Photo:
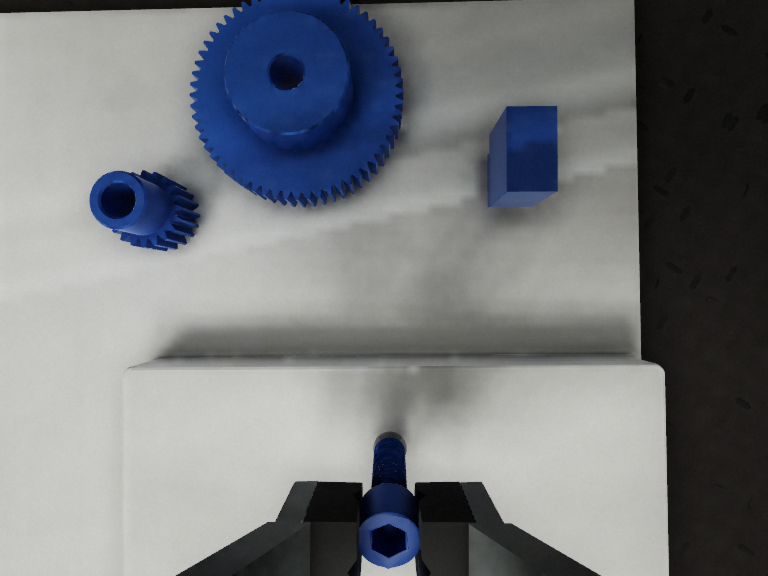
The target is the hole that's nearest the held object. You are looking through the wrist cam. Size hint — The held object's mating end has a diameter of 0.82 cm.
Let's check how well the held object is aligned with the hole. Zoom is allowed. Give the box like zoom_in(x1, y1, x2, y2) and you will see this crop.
zoom_in(310, 380, 470, 540)
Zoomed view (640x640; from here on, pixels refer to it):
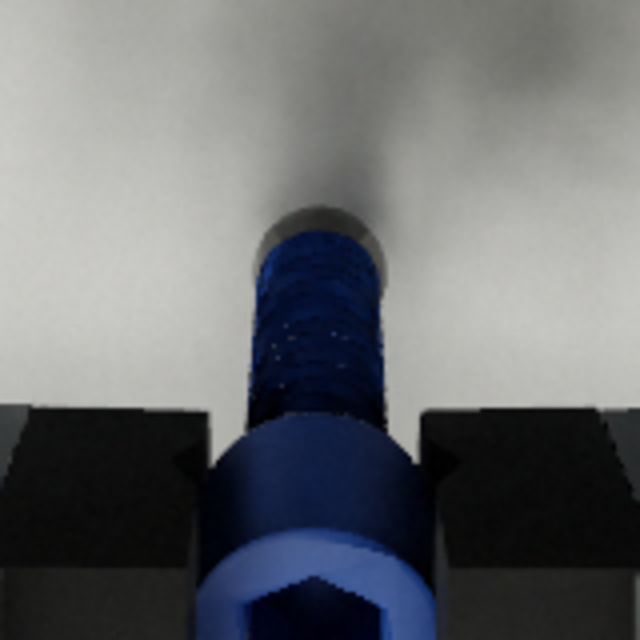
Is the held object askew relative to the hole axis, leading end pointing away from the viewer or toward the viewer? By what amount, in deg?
11° toward
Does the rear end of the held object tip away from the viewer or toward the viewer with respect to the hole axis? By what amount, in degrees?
11° away
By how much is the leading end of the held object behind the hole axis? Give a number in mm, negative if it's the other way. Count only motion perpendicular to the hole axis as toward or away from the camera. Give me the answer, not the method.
-0.4
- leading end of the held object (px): (318, 280)
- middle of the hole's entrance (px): (320, 273)
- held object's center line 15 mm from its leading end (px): (316, 442)
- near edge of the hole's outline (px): (320, 207)
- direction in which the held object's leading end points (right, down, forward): [0.02, -0.18, 0.98]
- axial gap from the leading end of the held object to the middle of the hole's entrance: 2.1 mm
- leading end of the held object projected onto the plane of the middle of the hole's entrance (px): (318, 267)
